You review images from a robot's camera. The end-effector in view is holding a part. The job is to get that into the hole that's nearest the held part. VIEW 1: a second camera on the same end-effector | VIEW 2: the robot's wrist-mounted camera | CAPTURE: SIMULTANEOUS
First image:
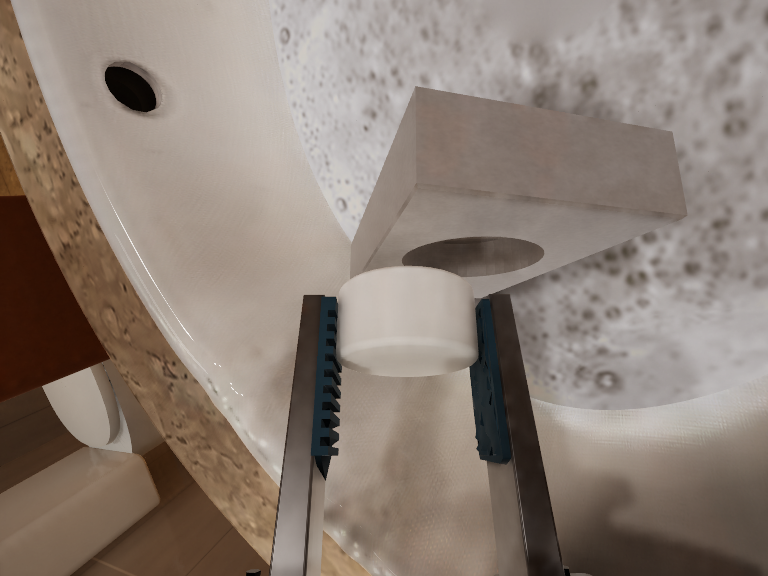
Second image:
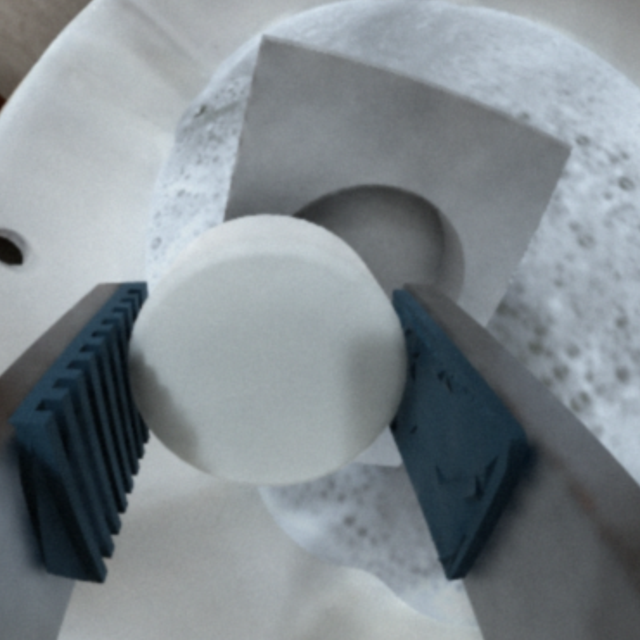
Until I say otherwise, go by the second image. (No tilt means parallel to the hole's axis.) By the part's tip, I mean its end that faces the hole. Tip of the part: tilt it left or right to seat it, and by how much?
Right by 3°

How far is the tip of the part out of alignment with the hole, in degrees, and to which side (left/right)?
3 degrees, left

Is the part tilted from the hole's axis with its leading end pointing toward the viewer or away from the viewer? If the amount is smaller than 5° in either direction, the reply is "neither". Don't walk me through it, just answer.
away

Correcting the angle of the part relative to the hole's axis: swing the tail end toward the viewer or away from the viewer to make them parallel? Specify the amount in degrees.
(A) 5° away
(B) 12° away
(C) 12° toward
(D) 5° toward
B

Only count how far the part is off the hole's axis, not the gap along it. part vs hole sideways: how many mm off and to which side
19.8 mm, left

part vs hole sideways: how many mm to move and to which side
19.8 mm, right
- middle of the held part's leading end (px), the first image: (405, 296)
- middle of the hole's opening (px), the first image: (470, 260)
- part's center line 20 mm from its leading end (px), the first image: (406, 360)
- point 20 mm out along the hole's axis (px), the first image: (473, 325)
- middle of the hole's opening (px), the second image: (367, 284)
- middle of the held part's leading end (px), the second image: (268, 327)
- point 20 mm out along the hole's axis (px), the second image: (388, 346)
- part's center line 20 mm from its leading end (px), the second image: (267, 382)
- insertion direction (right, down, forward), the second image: [0.00, -0.62, 0.79]
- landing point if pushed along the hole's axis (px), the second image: (268, 296)
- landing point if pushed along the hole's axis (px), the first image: (405, 262)
